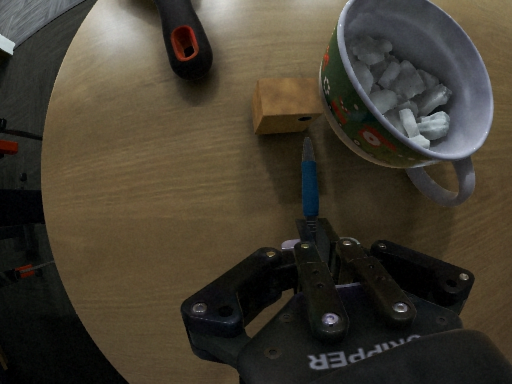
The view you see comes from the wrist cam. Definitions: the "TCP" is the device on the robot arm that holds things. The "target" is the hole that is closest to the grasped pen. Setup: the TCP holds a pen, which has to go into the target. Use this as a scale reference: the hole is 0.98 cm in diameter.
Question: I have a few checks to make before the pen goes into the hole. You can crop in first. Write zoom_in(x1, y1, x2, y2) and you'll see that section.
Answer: zoom_in(260, 100, 360, 200)
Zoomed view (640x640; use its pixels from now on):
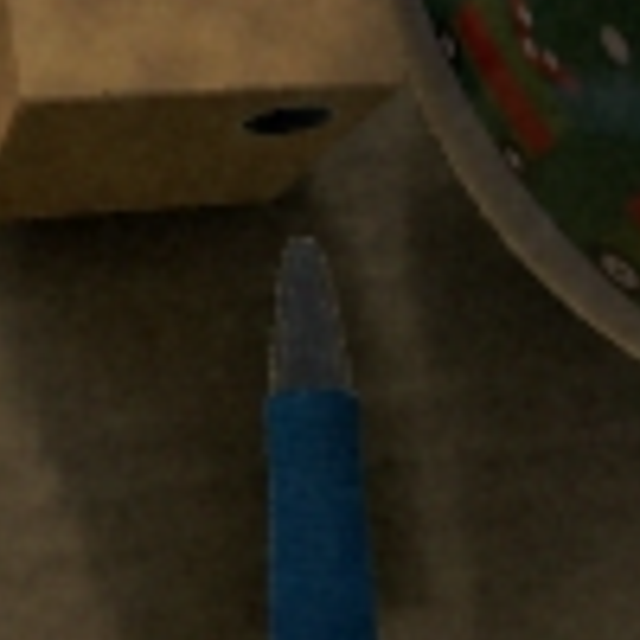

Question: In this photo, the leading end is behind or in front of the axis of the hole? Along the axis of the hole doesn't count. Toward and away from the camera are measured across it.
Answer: Behind

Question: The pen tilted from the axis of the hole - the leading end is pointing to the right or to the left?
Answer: Right

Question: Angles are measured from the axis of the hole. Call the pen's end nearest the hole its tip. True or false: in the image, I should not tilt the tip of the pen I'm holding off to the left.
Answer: False

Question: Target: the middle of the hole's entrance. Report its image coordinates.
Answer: [288, 120]

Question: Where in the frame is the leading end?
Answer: [302, 242]

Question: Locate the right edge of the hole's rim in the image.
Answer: [334, 114]

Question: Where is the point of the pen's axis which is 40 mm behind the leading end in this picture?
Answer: [318, 611]

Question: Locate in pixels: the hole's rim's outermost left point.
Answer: [242, 127]

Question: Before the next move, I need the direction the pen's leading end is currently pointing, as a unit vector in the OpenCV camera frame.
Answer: [-0.02, -1.00, 0.03]

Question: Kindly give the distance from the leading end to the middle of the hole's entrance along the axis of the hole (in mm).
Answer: 11.7 mm

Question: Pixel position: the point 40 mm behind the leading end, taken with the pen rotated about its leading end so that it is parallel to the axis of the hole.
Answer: [353, 609]

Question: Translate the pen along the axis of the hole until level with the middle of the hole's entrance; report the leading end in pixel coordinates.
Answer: [285, 140]
